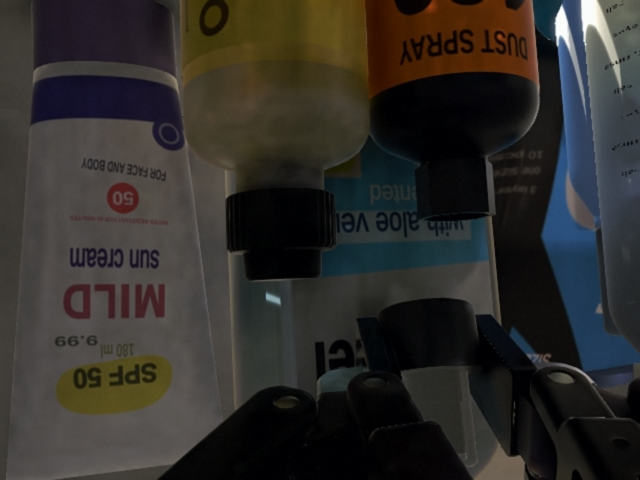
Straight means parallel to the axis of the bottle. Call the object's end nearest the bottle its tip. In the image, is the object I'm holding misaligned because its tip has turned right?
No

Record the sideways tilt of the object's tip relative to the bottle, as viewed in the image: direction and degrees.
Left, 4°

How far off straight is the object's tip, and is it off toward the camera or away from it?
16°, away from the camera

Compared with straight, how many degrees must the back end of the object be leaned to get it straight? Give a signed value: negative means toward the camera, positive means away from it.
+16°

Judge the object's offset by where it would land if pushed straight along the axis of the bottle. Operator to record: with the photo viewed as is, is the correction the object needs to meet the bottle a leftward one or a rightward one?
Rightward

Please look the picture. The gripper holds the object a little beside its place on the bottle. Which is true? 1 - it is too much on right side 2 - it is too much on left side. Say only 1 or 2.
2
